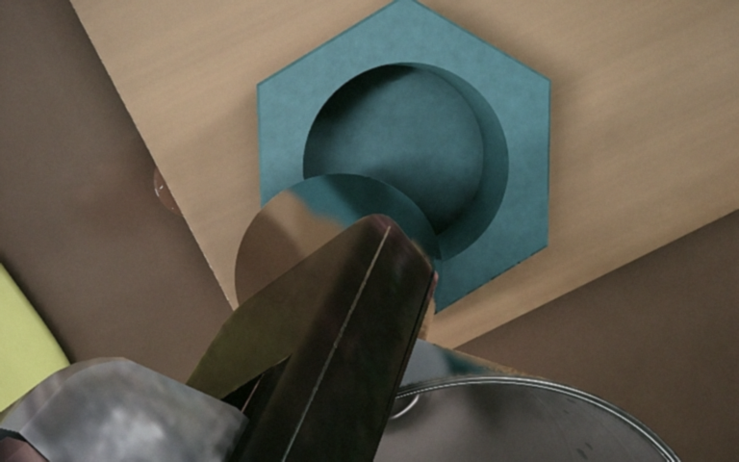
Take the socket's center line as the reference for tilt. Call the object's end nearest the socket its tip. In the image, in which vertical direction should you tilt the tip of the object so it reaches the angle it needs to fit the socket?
Down

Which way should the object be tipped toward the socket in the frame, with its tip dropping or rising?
dropping

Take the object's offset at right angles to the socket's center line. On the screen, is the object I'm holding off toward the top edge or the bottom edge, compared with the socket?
bottom

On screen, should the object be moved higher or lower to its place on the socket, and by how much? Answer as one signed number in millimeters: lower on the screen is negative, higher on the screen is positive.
+22.5 mm

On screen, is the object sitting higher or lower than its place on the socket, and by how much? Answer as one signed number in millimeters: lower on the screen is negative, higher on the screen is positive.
-22.5 mm

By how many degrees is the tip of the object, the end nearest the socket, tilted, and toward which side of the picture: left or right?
2° to the left

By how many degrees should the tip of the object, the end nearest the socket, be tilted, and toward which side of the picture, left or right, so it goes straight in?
2° to the right

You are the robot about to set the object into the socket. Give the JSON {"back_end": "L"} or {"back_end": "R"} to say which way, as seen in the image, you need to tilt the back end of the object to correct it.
{"back_end": "L"}

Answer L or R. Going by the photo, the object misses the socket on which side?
L

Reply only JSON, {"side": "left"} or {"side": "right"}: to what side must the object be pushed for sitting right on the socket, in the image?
{"side": "right"}

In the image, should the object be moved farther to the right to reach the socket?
Yes
